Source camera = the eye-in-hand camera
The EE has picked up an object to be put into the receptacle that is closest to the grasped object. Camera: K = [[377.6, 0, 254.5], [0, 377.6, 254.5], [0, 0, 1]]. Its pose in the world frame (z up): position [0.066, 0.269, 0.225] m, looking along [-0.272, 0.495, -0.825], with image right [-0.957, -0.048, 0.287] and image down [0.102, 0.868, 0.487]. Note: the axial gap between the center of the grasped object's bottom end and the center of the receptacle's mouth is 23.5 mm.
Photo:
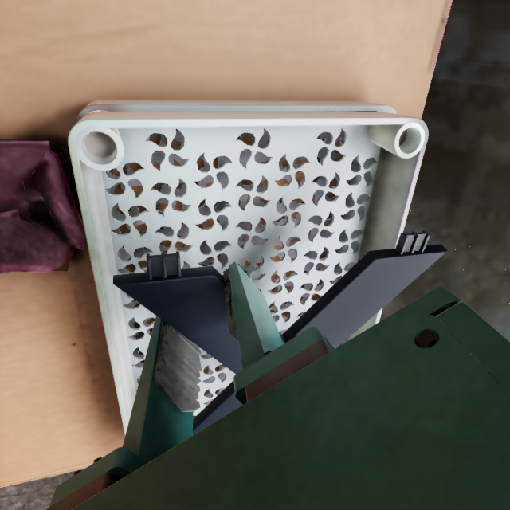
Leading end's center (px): (276, 364)
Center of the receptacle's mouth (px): (257, 353)
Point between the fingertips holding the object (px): (210, 306)
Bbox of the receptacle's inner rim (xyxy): [73, 123, 427, 508]
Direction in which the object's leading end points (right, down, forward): [-0.25, -0.59, 0.77]
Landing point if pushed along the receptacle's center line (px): (263, 337)

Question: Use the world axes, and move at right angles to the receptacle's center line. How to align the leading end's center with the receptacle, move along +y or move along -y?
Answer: +y

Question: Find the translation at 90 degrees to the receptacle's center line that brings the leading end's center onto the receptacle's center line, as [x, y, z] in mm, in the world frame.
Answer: [3.0, 13.1, 0.0]

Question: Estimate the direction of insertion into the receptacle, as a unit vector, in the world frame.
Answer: [0.00, 0.00, -1.00]

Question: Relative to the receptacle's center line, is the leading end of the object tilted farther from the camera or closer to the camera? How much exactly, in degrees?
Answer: 5.5° closer

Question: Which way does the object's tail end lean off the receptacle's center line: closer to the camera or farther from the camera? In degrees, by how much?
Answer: 5.5° farther

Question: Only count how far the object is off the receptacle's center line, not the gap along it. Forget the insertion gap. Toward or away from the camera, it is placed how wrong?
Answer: Too much toward the camera

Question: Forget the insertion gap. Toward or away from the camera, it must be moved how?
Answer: Away from the camera

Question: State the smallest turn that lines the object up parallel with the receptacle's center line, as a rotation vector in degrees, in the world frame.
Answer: [7, -2, 0]

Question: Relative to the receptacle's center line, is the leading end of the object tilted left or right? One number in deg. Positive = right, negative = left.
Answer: +4.2
